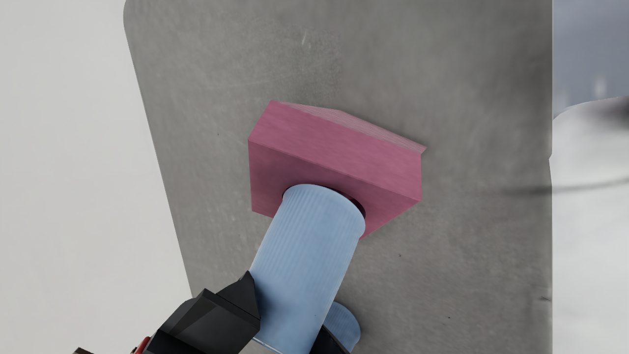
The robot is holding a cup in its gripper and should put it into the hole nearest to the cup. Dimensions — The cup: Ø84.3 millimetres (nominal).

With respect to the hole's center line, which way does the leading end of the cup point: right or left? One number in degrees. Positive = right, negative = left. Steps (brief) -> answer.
Leading end at [322, 214]
50 mm back along its center line: [300, 262]
If it were straight, that would be at [308, 267]
The difference has a component of 8.7 px left
At about 1.2 px/mm, that's 8.7 / 1.2 = 7.2 mm
Its tail end leans asin(7.2 / 50) = 8° that way, so its leading end points right
Final answer: 8
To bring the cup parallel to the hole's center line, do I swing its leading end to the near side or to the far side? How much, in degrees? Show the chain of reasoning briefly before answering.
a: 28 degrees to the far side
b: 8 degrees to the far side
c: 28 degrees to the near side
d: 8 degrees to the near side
If it were straight, the cup would be seen about 66° from end-on
It's seen about 58° from end-on
Its tail end leans 66 - 58 = 8° to the near side, so its leading end points to the far side
Final answer: d
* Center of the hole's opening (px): [322, 208]
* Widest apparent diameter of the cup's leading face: 88 px
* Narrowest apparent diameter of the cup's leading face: 48 px
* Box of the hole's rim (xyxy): [282, 183, 365, 227]
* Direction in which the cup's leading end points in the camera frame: [0.37, -0.67, 0.64]
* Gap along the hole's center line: 9.3 mm
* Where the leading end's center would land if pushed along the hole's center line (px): [324, 206]
